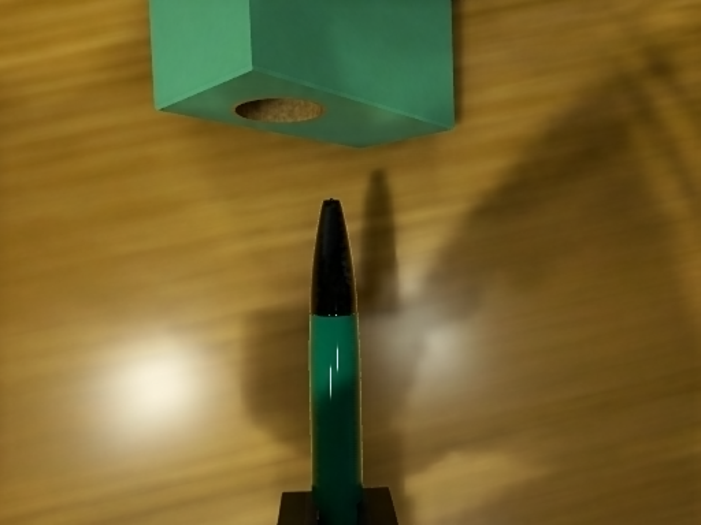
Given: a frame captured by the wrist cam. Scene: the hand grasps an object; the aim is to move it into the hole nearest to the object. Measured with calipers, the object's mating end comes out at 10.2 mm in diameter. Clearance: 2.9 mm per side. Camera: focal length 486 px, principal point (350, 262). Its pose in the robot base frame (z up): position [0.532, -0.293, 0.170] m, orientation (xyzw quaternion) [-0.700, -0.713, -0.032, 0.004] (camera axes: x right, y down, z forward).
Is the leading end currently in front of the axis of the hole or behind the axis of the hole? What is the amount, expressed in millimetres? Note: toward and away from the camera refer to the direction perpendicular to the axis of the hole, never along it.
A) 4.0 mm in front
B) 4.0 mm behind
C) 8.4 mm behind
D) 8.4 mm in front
B

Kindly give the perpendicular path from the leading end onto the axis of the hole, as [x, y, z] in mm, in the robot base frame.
[0.5, -9.0, 4.3]

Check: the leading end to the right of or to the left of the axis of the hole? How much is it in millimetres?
right, 9.2 mm

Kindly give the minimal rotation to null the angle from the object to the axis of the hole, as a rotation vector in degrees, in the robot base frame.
[0, 0, 1]

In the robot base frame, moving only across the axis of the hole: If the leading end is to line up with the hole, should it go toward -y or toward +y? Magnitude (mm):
-y, 9.0 mm

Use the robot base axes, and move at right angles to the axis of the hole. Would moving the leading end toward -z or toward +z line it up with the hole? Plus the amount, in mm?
+z, 4.3 mm

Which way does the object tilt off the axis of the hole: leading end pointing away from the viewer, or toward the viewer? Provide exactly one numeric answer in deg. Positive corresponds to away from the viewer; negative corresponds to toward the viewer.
-0.5

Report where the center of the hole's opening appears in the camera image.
(279, 111)

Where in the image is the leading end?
(331, 198)

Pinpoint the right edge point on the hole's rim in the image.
(323, 110)

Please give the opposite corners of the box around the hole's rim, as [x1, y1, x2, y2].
[234, 98, 323, 122]

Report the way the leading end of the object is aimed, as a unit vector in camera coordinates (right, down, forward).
[-0.02, -1.00, -0.05]

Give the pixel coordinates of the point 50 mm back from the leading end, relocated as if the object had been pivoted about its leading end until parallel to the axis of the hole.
(340, 449)

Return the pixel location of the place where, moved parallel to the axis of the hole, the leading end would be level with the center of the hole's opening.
(328, 116)
